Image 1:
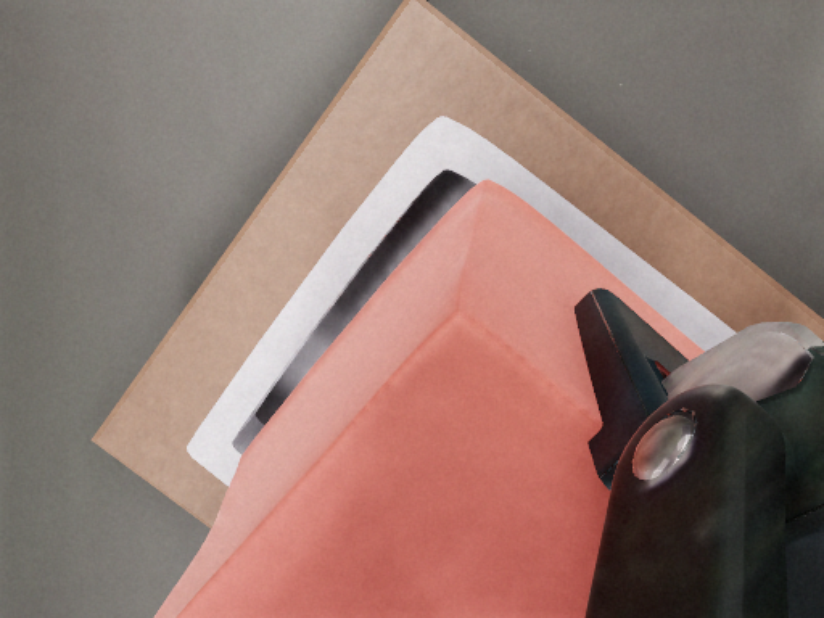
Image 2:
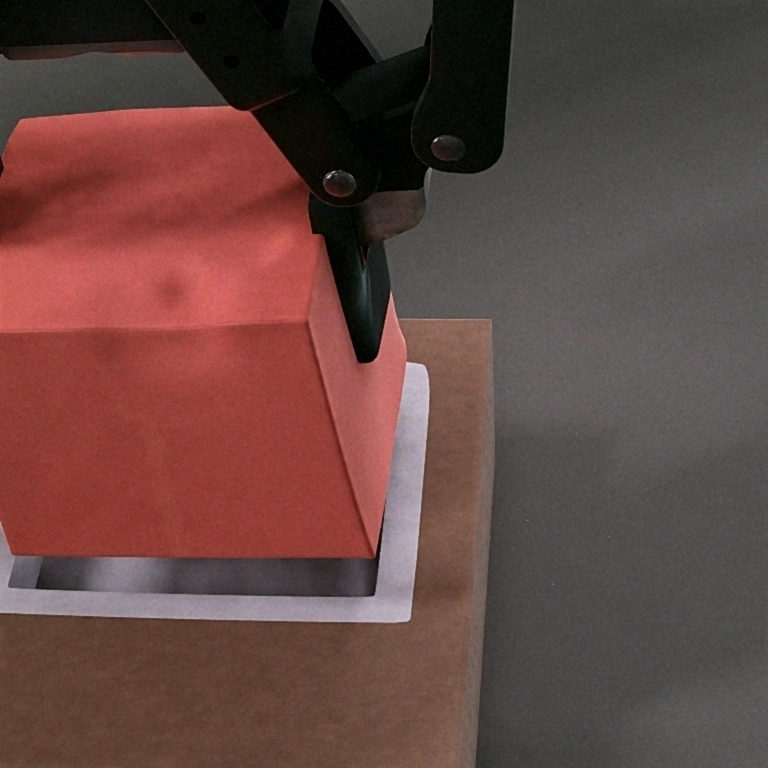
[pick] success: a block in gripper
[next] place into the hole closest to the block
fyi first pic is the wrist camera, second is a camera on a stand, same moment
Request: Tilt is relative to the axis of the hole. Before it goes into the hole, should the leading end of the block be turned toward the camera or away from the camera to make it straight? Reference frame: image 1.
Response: away
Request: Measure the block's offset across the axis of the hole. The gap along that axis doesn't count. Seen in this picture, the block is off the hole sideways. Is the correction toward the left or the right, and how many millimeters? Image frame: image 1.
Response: Toward the left, 4.8 mm
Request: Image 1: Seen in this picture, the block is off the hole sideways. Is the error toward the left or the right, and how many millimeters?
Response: Toward the right, 4.8 mm
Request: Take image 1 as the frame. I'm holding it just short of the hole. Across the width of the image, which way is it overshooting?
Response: To the right.
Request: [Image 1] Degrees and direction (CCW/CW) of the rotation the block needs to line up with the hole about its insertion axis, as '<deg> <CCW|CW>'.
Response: 3 CCW
